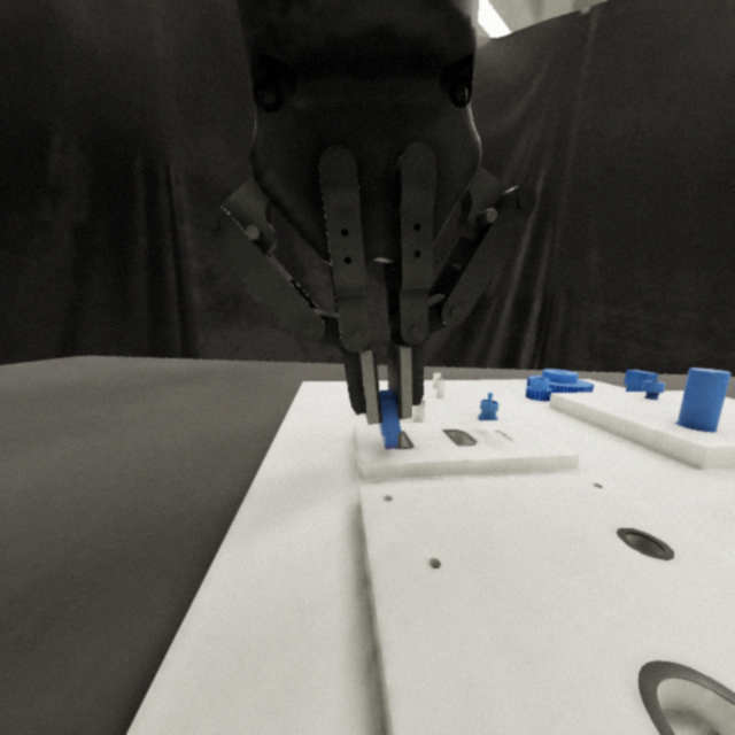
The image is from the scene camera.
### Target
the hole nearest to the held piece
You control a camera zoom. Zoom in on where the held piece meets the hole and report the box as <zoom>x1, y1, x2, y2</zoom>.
<zoom>320, 370, 450, 500</zoom>
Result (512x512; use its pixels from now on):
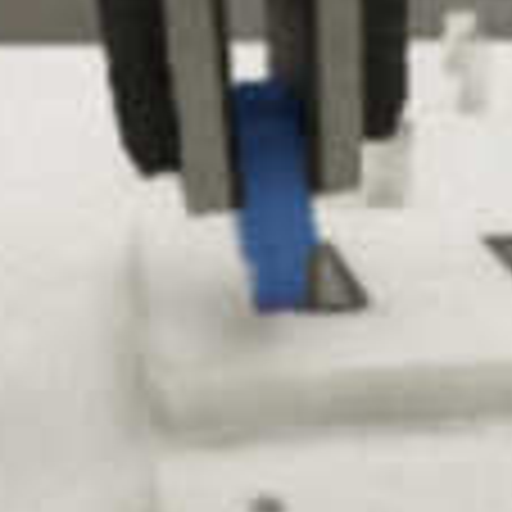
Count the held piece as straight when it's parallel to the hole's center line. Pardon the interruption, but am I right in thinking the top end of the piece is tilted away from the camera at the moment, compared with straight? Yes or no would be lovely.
No
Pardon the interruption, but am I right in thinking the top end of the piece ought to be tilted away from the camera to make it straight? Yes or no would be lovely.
Yes
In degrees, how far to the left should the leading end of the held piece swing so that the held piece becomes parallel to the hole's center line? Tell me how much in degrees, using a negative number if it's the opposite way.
3.8
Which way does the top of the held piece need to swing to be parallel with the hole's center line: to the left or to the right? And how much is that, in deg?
right, 3.8 degrees
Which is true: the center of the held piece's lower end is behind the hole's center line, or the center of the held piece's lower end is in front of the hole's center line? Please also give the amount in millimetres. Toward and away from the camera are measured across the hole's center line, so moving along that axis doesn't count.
in front, 10.4 mm
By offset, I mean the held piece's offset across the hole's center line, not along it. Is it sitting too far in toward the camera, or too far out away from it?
Too far in toward the camera
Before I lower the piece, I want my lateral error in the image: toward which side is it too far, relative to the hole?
The left.
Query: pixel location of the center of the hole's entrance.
[312, 273]
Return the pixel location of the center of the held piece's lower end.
[266, 267]
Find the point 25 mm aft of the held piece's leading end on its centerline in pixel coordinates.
[257, 109]
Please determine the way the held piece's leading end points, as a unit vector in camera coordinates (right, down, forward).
[0.08, 0.91, 0.41]
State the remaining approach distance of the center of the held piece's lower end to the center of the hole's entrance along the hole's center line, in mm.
5.2 mm
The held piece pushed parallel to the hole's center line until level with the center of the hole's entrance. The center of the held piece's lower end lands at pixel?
[265, 303]
